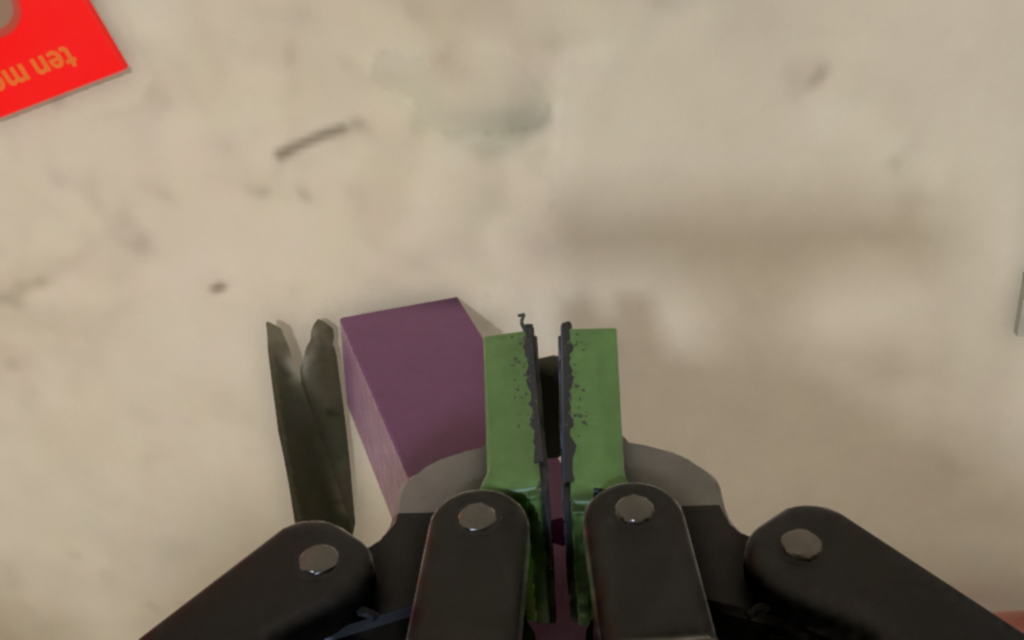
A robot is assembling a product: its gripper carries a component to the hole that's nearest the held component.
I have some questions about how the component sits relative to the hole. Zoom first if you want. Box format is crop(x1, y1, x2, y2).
crop(420, 260, 730, 570)
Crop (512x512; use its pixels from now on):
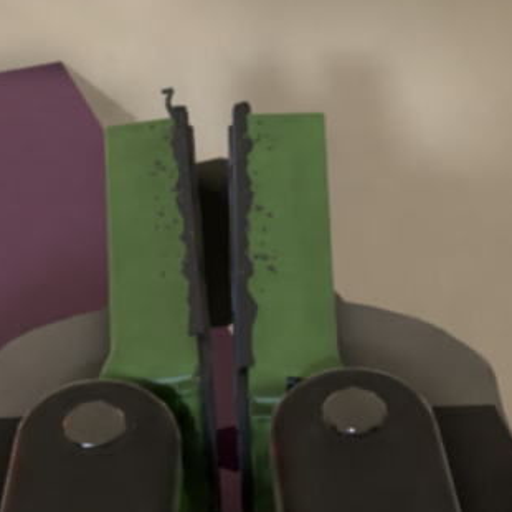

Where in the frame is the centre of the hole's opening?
(235, 448)

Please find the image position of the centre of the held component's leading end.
(214, 318)

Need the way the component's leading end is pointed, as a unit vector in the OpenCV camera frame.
[-0.02, 0.90, 0.44]

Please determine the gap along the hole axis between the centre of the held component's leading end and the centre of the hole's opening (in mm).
16

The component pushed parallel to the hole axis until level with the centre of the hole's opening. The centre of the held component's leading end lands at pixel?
(209, 434)

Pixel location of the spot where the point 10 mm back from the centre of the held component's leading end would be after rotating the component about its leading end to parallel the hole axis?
(218, 238)

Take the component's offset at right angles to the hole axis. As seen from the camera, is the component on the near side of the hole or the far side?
far

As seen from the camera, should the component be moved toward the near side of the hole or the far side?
near

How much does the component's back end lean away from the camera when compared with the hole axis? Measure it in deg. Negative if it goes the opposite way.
6.9

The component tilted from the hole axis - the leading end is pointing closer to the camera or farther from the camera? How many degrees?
6.9° closer

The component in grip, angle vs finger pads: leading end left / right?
Left
